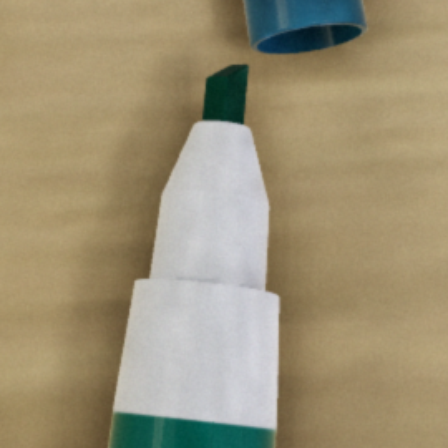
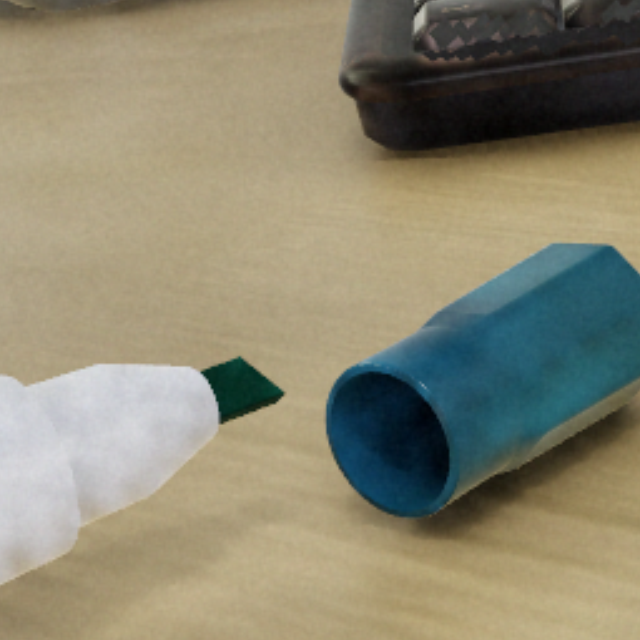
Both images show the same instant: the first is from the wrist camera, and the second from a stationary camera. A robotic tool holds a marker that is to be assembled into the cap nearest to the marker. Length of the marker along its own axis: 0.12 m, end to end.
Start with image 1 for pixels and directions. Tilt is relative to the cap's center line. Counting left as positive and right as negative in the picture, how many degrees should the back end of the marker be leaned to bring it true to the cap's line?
-13°

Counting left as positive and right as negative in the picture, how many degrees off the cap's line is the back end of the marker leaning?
13°

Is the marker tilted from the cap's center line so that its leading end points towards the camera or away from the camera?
Away

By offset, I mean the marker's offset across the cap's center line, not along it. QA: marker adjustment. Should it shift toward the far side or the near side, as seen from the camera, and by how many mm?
Far side, 6 mm

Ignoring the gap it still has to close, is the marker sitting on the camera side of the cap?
Yes

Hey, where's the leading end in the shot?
(232, 61)

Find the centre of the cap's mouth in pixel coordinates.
(309, 39)

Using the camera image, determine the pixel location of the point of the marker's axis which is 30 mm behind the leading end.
(206, 346)

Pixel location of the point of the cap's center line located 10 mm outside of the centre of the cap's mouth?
(323, 123)

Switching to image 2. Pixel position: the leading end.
(273, 384)

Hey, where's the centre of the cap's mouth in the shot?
(388, 442)

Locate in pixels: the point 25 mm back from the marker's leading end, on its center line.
(29, 477)

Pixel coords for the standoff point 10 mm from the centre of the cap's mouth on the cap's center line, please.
(315, 485)

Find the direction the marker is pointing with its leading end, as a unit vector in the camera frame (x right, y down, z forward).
[0.81, -0.33, 0.47]

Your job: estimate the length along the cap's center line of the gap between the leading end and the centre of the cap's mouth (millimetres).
3 mm

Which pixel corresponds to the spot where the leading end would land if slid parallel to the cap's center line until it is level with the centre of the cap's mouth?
(292, 375)

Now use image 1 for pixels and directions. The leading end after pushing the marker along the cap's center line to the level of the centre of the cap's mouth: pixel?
(229, 39)
